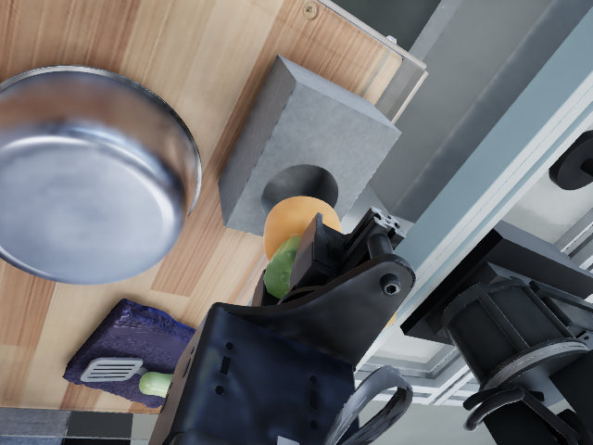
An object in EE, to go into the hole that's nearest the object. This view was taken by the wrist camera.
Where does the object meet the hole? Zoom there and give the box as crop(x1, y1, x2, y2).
crop(200, 140, 350, 290)
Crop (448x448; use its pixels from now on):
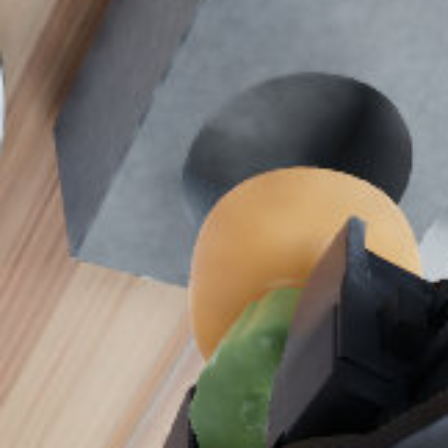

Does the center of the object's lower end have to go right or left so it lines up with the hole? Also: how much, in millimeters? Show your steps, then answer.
Leading end at (305, 260), hole at (299, 175)
Gap along the axis ≈ 22.2 mm
Pushed straight in, it lands at (277, 186)
Its miss has a component of 25.1 px left
Scale that way ≈ 5.43 px/mm
Offset = 25.1 / 5.43 = 4.6 mm
So: 4.6 mm right

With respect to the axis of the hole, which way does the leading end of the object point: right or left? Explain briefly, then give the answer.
Leading end at (305, 260)
10 mm back along its center line: (306, 293)
If it were straight, that would be at (320, 297)
The difference has a component of 11.8 px left
At about 6.15 px/mm, that's 11.8 / 6.15 = 1.9 mm
Its rear end leans asin(1.9 / 10) = 11° that way, so its leading end points right
So: Right

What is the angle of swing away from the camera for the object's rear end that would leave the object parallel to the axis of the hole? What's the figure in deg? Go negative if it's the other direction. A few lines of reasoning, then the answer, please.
Leading end at (305, 260)
10 mm back along its center line: (306, 293)
If it were straight, that would be at (320, 297)
The difference has a component of 8.2 px towards the camera
At about 4.53 px/mm, that's 8.2 / 4.53 = 1.8 mm
Its rear end leans asin(1.8 / 10) = 10° that way, so its leading end points away from the camera
So: 10

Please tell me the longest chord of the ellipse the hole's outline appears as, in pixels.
237

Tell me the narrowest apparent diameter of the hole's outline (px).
189

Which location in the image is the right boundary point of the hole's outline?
(409, 130)

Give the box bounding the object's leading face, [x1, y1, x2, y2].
[195, 164, 415, 349]

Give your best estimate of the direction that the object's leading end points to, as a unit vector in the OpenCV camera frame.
[0.01, -0.52, 0.85]
